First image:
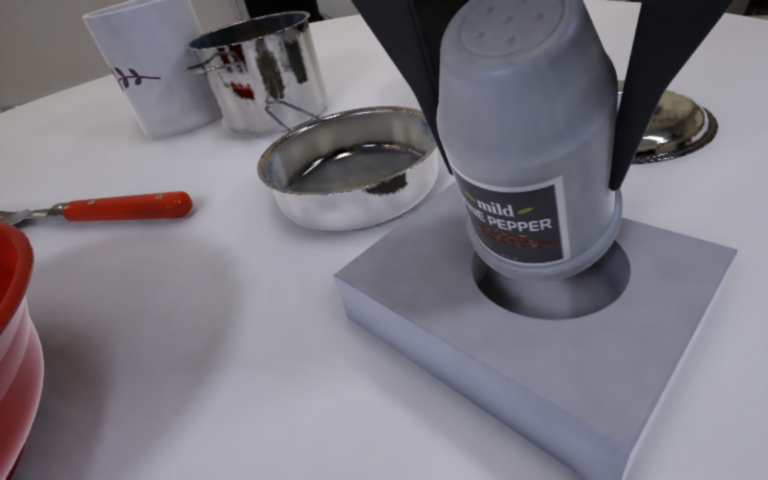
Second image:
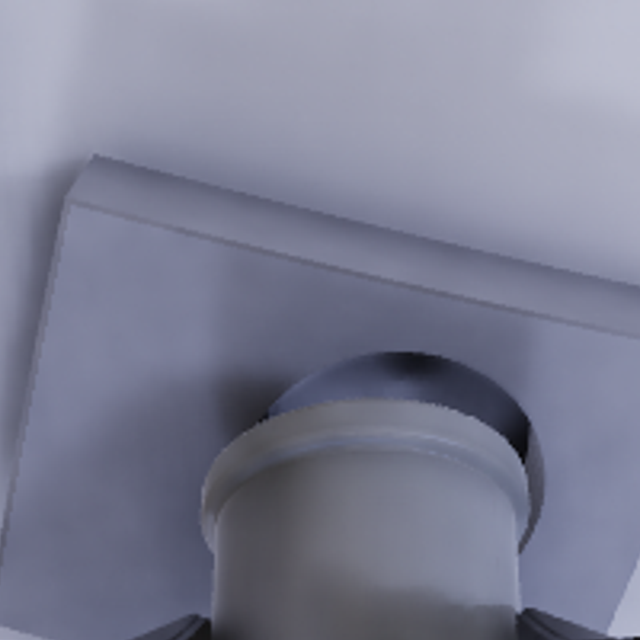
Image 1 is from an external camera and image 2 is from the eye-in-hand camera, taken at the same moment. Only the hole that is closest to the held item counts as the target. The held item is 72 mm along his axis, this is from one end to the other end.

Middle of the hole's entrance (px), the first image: x=546, y=262
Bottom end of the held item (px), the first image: x=540, y=215
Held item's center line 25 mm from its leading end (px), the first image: x=533, y=169
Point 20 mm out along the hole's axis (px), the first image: x=549, y=210
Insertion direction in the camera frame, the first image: [0.18, 0.78, 0.60]
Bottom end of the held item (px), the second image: x=364, y=494
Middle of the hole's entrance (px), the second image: x=391, y=495
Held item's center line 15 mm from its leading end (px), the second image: x=367, y=586
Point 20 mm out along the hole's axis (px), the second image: x=396, y=568
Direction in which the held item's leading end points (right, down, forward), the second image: [-0.01, -0.57, 0.82]
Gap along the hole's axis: 12 mm
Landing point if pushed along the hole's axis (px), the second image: x=362, y=452
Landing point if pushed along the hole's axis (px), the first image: x=539, y=245
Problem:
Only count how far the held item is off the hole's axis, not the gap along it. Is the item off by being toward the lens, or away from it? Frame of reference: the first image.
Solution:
Away from the lens, 8 mm.
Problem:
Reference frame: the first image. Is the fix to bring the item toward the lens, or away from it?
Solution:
Toward the lens, 8 mm.
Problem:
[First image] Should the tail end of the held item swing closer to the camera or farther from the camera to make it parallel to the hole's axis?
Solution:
Farther
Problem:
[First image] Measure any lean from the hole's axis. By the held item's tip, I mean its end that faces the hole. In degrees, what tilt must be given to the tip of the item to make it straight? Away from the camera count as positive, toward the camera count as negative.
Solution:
-25°
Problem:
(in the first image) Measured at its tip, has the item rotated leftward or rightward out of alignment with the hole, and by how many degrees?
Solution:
Rightward, 5°
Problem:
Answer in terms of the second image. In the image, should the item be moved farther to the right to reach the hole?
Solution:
Yes
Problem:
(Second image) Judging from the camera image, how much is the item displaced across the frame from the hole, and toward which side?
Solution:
4 mm toward the left
